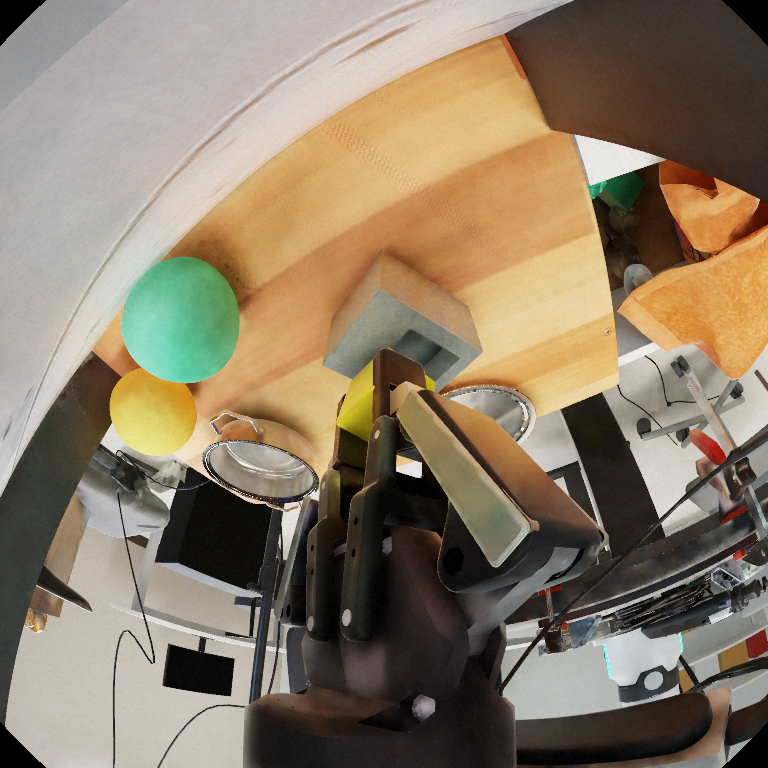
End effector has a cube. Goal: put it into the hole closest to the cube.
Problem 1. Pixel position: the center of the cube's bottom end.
(392, 381)
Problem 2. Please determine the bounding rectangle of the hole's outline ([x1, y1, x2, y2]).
[372, 328, 460, 394]
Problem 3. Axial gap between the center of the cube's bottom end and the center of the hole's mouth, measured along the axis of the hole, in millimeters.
8.2 mm
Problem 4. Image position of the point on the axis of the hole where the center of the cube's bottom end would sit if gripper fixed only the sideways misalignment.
(417, 375)
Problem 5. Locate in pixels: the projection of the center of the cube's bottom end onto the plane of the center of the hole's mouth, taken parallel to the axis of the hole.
(392, 369)
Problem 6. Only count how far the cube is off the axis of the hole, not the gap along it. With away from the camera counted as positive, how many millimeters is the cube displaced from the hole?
2.8 mm
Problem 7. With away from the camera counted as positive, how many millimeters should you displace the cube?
-2.8 mm
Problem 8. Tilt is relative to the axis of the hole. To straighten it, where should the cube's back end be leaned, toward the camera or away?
It should be leaned away from the camera.
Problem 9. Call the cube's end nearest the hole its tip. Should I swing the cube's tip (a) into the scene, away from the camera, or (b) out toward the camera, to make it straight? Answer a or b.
b
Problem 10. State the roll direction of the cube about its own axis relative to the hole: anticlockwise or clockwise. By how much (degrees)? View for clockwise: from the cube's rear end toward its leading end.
Clockwise, 3°
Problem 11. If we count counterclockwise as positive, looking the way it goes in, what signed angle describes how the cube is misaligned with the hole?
-3°
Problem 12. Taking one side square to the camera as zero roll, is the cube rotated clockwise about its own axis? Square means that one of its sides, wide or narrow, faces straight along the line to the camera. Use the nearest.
Yes
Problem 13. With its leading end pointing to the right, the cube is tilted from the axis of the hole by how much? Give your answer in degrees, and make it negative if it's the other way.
+9
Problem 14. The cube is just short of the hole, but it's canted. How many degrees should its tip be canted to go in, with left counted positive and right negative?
+9°
